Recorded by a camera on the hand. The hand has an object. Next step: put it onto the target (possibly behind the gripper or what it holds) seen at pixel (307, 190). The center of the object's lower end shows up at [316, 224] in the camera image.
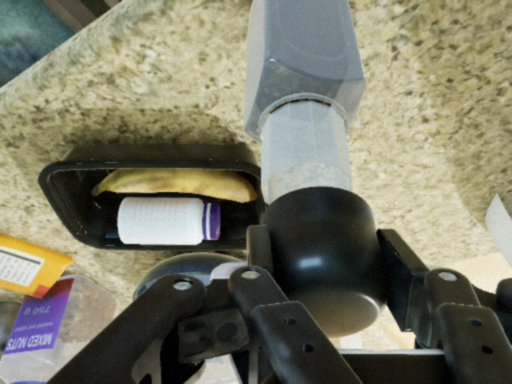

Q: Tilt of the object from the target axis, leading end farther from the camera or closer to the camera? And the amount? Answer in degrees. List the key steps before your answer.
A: Leading end at [316, 224]
30 mm back along its center line: [322, 288]
If it were straight, that would be at [322, 291]
The difference has a component of 2.7 px closer to the camera
At about 1.18 px/mm, that's 2.7 / 1.18 = 2.3 mm
Its rear end leans asin(2.3 / 30) = 4° that way, so its leading end points farther from the camera
Answer: 4 degrees farther

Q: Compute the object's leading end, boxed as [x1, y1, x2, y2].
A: [260, 186, 373, 255]

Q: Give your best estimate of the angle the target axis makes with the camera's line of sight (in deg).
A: 52

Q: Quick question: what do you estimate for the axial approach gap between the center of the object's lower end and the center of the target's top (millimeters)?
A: 18.2

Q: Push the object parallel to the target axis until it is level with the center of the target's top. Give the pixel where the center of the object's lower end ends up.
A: [313, 190]
